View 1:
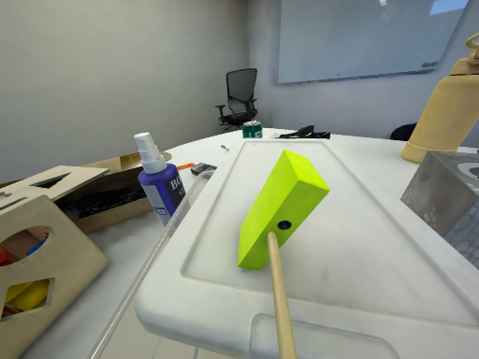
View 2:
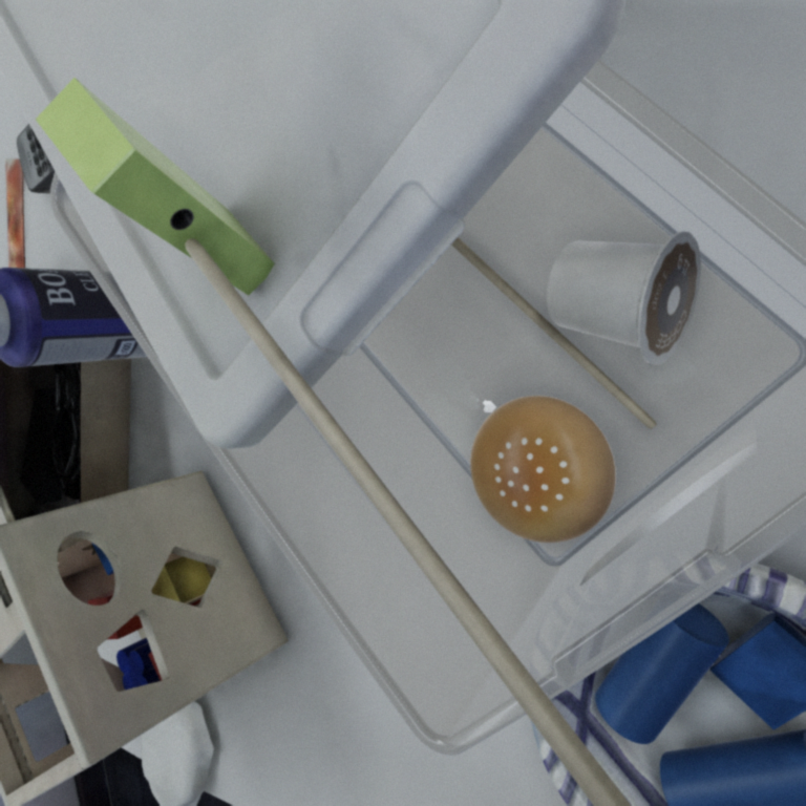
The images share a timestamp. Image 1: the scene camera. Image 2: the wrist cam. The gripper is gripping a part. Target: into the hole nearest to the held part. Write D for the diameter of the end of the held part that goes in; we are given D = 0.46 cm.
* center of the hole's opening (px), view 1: (284, 225)
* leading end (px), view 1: (271, 233)
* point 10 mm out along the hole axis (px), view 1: (288, 243)
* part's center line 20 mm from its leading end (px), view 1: (276, 274)
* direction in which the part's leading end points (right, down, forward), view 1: [0.07, -0.50, 0.86]
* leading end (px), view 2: (190, 242)
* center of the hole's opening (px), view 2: (182, 219)
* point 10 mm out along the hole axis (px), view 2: (200, 241)
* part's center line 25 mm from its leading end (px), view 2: (232, 298)
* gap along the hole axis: 1.5 mm
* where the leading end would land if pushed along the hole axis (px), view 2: (187, 239)
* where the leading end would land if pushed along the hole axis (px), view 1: (271, 231)
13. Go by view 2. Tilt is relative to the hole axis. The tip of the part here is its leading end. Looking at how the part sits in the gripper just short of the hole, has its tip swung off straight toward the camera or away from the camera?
Its tip has swung 2° away from the camera.
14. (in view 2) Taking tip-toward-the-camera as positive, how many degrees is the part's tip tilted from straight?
-2 degrees
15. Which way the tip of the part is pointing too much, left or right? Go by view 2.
It points too much to the right.
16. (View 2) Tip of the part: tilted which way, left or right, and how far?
2° to the right
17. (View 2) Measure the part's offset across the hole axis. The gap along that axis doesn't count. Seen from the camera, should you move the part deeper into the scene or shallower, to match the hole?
Shallower
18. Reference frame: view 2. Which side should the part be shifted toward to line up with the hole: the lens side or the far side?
the lens side
